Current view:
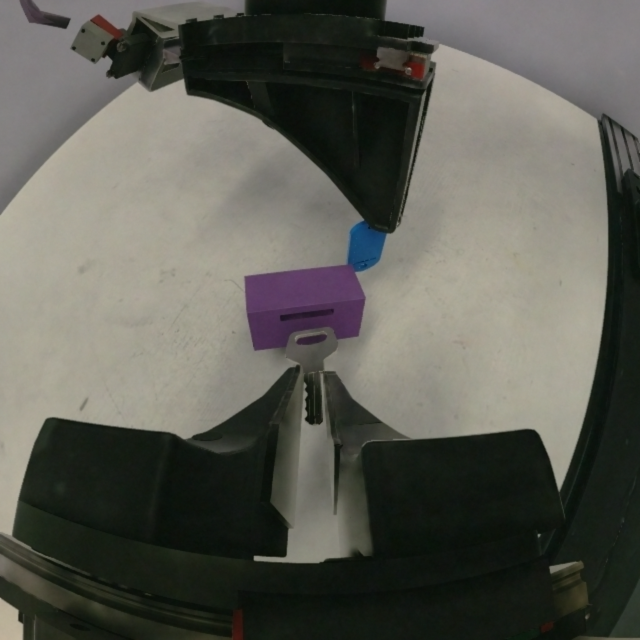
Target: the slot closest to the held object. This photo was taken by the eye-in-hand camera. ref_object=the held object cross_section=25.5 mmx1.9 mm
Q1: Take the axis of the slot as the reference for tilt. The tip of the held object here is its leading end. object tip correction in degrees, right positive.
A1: -9
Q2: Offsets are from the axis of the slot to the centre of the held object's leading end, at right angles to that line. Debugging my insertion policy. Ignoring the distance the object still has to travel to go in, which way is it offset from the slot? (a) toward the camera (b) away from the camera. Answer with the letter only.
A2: a
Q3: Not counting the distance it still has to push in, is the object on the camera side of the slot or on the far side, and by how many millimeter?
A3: On the camera side, 2.0 mm.
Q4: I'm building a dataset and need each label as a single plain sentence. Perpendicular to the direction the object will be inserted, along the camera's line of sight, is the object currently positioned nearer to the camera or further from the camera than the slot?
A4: It is positioned nearer to the camera.
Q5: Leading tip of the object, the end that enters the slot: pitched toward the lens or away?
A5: Away
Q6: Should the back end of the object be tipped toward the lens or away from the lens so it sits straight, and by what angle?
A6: Away from the lens, 2°
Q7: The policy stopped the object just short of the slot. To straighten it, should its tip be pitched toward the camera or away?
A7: Its tip should be pitched toward the camera.
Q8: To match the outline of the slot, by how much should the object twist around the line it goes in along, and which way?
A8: Clockwise, 13°.
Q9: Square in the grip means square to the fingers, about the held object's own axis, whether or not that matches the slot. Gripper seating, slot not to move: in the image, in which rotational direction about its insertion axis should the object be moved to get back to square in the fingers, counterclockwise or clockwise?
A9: Clockwise
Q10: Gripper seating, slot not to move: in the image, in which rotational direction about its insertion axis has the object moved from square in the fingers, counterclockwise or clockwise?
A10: Counterclockwise
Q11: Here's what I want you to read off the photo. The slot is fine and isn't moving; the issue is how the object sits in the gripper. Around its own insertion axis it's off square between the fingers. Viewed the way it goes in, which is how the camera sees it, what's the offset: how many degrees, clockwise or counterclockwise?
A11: 10 degrees counterclockwise
